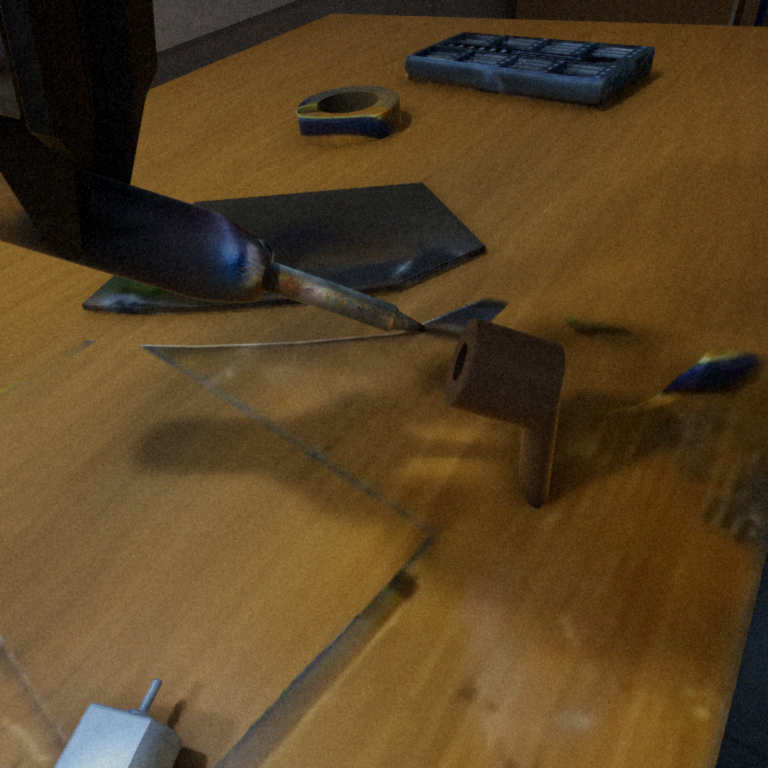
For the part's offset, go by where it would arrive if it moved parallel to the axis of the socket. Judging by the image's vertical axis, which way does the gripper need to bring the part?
Down
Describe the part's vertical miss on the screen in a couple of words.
Too far up
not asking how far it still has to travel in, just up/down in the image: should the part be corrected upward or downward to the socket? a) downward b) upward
a
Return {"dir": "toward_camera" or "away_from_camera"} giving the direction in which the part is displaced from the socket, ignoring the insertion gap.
{"dir": "away_from_camera"}
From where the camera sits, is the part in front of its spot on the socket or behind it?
behind
